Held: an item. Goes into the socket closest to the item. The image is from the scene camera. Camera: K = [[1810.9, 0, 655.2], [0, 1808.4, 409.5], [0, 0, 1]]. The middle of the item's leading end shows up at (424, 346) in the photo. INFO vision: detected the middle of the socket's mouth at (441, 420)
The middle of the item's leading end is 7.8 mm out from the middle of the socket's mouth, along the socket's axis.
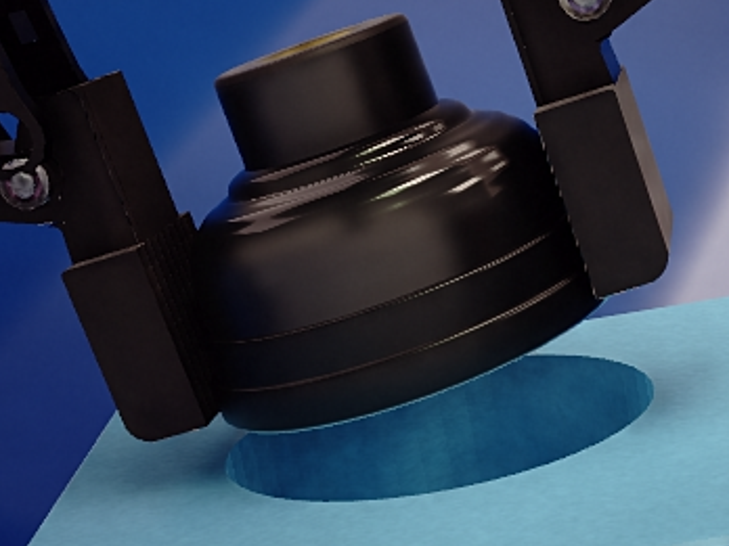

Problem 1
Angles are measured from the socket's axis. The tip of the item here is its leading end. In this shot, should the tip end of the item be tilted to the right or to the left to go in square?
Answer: It should be tilted to the left.
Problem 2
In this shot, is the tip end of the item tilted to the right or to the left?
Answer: It's tilted to the right.
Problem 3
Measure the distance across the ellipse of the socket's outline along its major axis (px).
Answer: 434
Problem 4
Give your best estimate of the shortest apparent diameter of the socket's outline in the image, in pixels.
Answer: 125
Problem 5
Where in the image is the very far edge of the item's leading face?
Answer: (417, 305)
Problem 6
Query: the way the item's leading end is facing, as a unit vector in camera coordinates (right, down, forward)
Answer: [0.31, 0.90, 0.29]
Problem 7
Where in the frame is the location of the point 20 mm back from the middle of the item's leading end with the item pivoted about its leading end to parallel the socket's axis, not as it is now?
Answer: (386, 148)
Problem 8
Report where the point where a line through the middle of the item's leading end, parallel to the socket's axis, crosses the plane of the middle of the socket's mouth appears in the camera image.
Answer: (438, 420)
